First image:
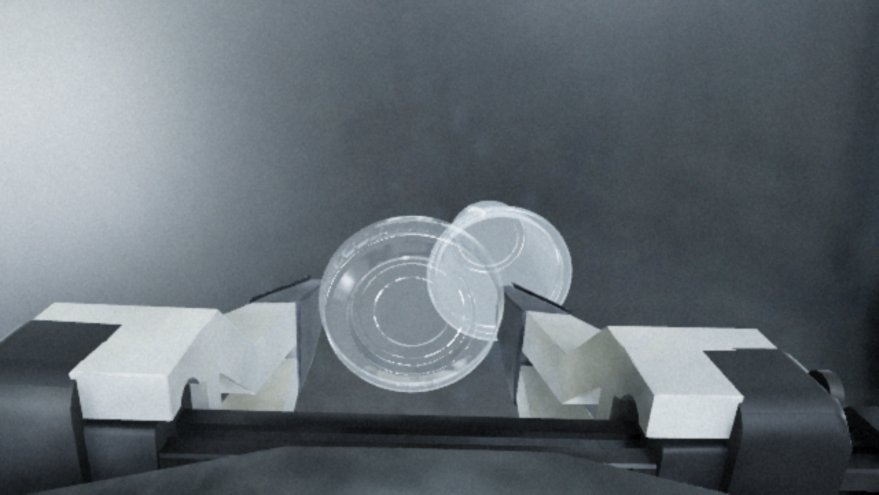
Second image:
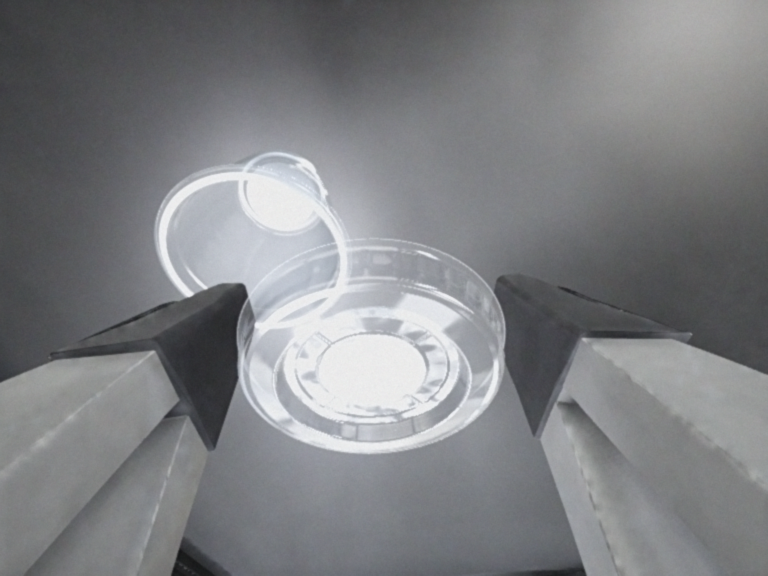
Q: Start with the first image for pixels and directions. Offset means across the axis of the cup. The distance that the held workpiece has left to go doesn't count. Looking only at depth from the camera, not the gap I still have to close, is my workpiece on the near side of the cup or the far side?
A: It's on the near side.
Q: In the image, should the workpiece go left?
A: No
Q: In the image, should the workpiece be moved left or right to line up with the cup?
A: Right
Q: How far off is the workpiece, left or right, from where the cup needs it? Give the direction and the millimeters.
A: 25 mm left
